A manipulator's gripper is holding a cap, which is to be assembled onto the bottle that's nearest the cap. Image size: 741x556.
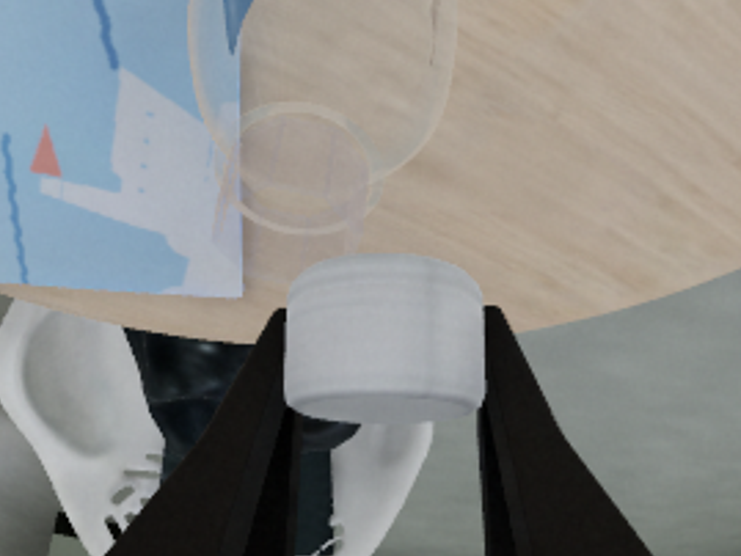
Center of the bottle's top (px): [284, 237]
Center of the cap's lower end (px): [385, 283]
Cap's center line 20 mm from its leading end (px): [384, 401]
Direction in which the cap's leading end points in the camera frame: [0.01, -0.97, 0.24]
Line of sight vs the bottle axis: 48 degrees
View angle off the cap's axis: 71 degrees
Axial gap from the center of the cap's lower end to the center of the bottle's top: 7.2 mm
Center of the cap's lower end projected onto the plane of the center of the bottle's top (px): [387, 251]

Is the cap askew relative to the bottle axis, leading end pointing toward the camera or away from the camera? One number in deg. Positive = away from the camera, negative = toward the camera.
-20
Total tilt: 20 degrees
